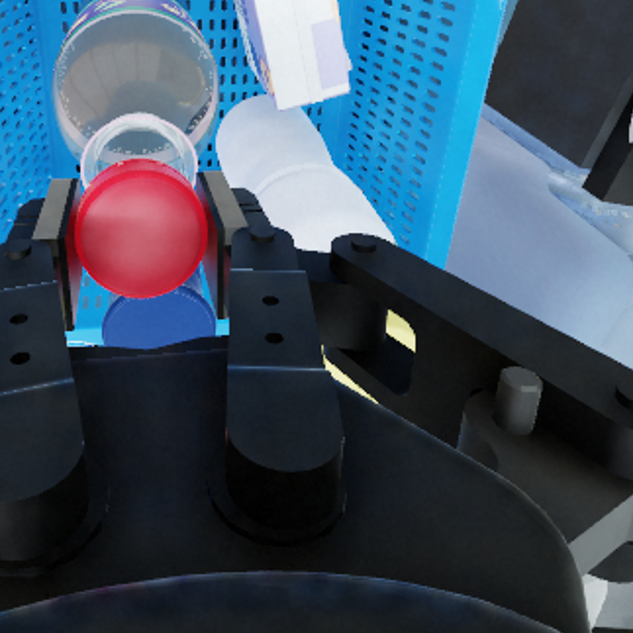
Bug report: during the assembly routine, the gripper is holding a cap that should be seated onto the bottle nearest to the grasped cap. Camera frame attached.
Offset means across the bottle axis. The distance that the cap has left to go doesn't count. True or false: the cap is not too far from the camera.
False
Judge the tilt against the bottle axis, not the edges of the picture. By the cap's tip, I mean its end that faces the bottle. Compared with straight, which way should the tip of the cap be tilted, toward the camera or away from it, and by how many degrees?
Toward the camera, 18°
